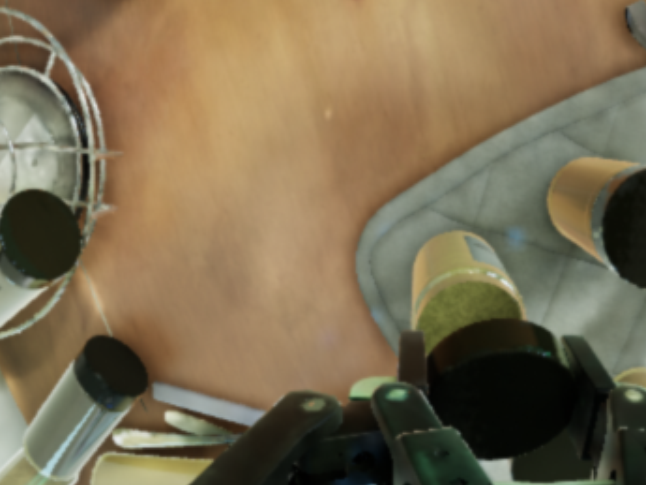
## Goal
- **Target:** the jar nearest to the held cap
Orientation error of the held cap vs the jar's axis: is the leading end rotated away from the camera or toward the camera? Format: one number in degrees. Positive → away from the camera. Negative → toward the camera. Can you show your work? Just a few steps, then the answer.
Leading end at [494, 378]
10 mm back along its center line: [499, 402]
If it were straight, that would be at [499, 393]
The difference has a component of 9.7 px away from the camera
At about 3.17 px/mm, that's 9.7 / 3.17 = 3.1 mm
Its tail end leans asin(3.1 / 10) = 18° that way, so its leading end points toward the camera
=> -18
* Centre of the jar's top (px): [470, 327]
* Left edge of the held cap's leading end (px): [421, 394]
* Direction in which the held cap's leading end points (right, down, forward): [-0.04, -0.59, 0.81]
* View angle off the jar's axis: 21°
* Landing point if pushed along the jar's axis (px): [480, 327]
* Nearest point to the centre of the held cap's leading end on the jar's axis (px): [482, 378]
